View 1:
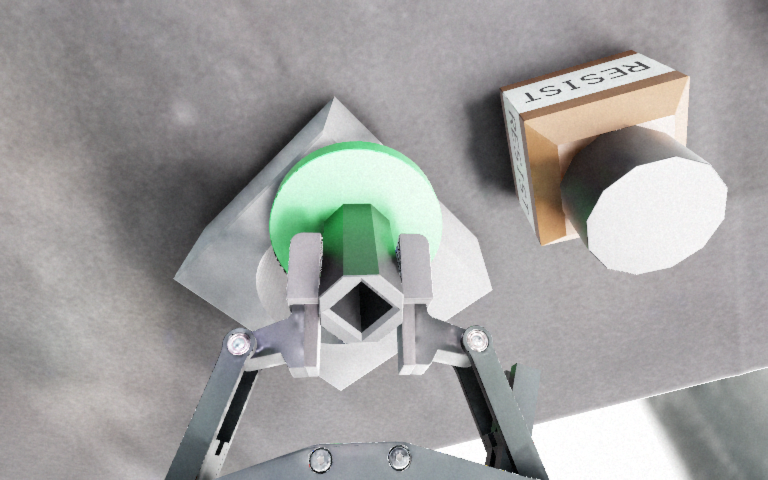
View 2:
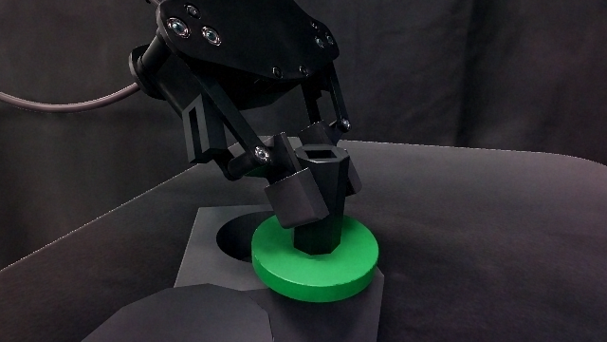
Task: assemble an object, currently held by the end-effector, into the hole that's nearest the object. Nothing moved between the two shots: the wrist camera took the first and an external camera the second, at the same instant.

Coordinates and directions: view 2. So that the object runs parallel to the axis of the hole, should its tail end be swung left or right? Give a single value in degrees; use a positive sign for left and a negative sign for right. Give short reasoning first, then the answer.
Leading end at (313, 254)
30 mm back along its center line: (318, 194)
If it were straight, that would be at (317, 190)
The difference has a component of 0.8 px right
At about 2.44 px/mm, that's 0.8 / 2.44 = 0.3 mm
Its tail end leans asin(0.3 / 30) = 1° that way, so its leading end points left
Answer: 1
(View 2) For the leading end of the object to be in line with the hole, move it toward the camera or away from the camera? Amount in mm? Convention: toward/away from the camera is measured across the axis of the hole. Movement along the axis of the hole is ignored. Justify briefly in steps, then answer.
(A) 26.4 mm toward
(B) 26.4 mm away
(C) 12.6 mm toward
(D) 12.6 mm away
View 2: leading end at (313, 254), hole at (271, 233)
View 1: leading end at (356, 221), hole at (332, 289)
Let g be the gap along the axis, d the offset away from view 2's camera, and s the offset to the right in view 2
s ≈ 20.5 mm
In view 2 it looks -9.7 mm out along the axis: 0.88 g + 0.47 d - 0.03 s = -9.7
In view 1 it looks 4.4 mm across the axis (right is positive): -0.71 d - 0.7 s = 4.4
Solving: g = 3.8 mm, d = -26.4 mm
Answer: B
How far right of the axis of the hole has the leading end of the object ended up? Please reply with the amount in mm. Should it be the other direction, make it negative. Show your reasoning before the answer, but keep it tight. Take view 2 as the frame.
Leading end at (313, 254), hole at (271, 233)
Gap along the axis ≈ 4.0 mm
Pushed straight in, it lands at (313, 262)
Its miss has a component of 42.3 px right
Scale that way ≈ 2.06 px/mm
Offset = 42.3 / 2.06 = 20.5 mm
Answer: 20.5
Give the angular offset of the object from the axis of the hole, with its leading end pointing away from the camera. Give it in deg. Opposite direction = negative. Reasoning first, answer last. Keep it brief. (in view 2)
If it were straight, the object would be seen about 58° from end-on
It's seen about 52° from end-on
Its tail end leans 58 - 52 = 6° toward the camera, so its leading end points away from the camera
Answer: 6
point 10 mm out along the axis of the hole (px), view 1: (329, 307)
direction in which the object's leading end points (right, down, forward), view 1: [-0.08, -0.48, 0.87]
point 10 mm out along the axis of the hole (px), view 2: (271, 215)
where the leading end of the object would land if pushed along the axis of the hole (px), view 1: (357, 215)
